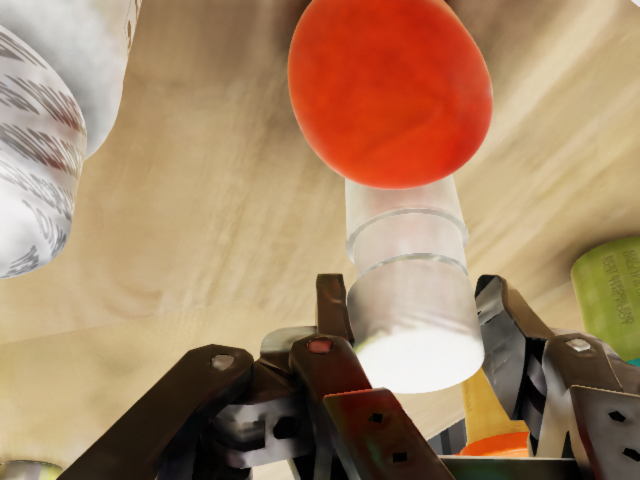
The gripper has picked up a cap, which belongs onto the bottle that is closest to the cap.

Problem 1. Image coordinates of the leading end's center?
(409, 297)

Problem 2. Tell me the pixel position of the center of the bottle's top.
(411, 283)

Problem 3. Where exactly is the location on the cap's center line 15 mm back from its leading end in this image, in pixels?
(415, 348)

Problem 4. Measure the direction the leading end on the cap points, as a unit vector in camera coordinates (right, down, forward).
[-0.02, -0.77, 0.63]

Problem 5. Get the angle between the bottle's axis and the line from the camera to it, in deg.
61 degrees

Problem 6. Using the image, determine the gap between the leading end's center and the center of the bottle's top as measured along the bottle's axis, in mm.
3.7 mm

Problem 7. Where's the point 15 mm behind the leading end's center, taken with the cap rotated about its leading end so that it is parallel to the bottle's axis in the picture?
(415, 350)

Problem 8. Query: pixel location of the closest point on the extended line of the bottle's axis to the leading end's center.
(413, 296)

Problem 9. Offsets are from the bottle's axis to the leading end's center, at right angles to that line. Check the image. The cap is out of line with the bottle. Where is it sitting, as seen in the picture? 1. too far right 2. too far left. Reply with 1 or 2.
2

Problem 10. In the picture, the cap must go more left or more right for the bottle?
More right

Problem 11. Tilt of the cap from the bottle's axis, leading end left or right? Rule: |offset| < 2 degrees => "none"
none

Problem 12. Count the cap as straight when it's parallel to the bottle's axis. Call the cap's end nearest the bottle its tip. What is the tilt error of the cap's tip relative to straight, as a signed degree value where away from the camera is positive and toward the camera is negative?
+5°

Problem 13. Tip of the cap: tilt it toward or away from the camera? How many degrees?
Toward, 5°
